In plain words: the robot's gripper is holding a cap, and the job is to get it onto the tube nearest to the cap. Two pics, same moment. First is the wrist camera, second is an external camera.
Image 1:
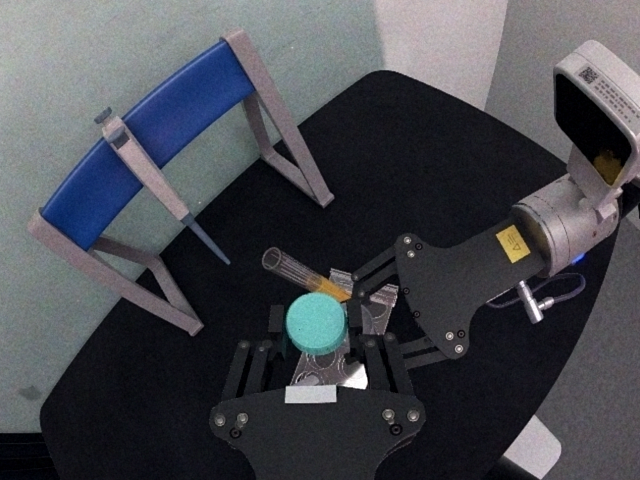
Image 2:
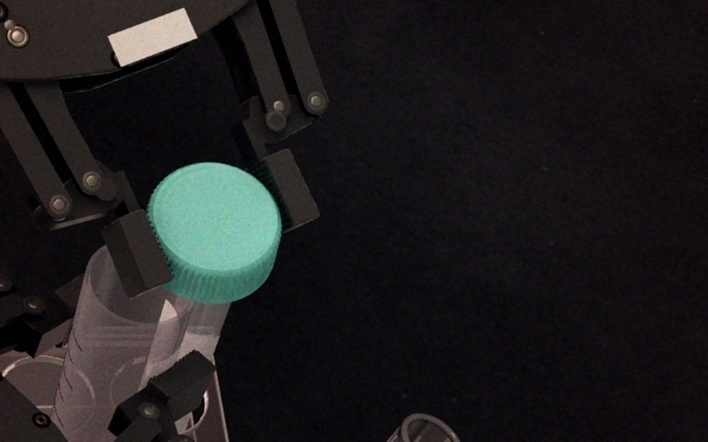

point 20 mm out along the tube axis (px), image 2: (156, 230)
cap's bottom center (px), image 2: (207, 244)
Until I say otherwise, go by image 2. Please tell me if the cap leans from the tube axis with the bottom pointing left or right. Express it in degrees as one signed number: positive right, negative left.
1
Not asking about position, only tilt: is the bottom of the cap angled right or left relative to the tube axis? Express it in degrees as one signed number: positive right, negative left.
1
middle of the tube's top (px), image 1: (349, 325)
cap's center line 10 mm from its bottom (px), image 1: (316, 321)
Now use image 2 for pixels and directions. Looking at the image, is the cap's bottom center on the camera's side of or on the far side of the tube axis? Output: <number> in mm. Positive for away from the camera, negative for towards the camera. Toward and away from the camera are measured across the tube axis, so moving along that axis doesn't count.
12.2
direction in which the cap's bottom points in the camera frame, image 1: [0.08, 0.52, 0.85]
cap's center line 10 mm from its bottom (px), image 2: (213, 224)
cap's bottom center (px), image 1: (317, 326)
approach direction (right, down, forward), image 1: [0.19, 0.41, 0.89]
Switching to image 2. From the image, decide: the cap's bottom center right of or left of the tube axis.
right
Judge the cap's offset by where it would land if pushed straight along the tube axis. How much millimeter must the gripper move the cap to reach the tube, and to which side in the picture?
13.1 mm to the left
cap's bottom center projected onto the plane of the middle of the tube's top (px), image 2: (203, 259)
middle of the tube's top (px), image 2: (142, 281)
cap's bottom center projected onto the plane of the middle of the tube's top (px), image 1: (319, 327)
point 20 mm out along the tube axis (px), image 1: (346, 319)
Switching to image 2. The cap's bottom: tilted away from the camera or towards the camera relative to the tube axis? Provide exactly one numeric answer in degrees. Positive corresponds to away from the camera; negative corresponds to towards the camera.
9
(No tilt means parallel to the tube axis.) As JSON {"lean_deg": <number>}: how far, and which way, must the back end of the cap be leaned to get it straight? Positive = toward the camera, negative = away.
{"lean_deg": -9}
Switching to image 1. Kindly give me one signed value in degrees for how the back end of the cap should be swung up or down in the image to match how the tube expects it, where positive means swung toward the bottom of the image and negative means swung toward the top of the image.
+6°
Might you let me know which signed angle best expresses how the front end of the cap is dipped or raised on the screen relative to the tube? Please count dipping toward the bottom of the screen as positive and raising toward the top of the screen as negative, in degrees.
+6°
